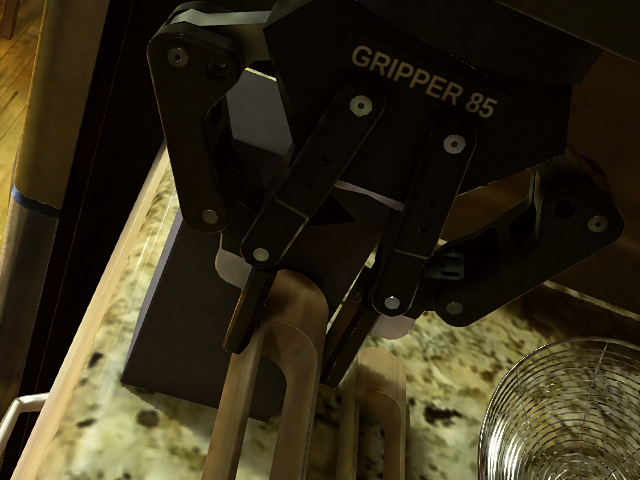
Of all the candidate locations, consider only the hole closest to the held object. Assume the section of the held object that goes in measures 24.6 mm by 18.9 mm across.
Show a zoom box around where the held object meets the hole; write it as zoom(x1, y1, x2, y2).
zoom(120, 160, 400, 440)
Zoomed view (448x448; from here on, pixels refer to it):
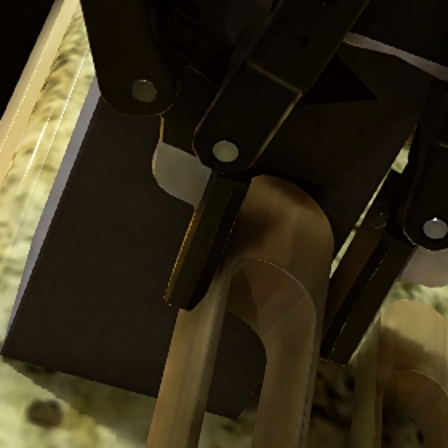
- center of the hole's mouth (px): (271, 203)
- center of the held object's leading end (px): (272, 206)
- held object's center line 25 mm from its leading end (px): (256, 286)
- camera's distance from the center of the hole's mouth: 29.9 cm
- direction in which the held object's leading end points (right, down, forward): [0.10, -0.62, 0.78]
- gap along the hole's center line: 4 mm
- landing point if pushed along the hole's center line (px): (273, 193)
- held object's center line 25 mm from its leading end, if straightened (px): (265, 289)
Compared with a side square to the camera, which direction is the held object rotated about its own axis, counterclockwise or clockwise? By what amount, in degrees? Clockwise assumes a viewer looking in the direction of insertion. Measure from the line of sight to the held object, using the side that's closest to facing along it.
25 deg clockwise
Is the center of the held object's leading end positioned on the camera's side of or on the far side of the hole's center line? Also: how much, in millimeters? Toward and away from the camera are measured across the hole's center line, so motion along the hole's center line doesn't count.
3 mm to the camera's side
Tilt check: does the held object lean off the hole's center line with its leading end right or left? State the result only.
right
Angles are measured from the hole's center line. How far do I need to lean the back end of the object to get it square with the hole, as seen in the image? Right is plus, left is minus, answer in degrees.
4°
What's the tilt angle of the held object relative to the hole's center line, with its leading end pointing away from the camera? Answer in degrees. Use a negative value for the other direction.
2
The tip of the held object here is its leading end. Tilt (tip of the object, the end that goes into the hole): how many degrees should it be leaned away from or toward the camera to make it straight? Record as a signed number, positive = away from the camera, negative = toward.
-2°
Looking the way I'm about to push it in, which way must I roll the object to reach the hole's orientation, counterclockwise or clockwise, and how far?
Counterclockwise, 12°.
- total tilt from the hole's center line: 4 deg
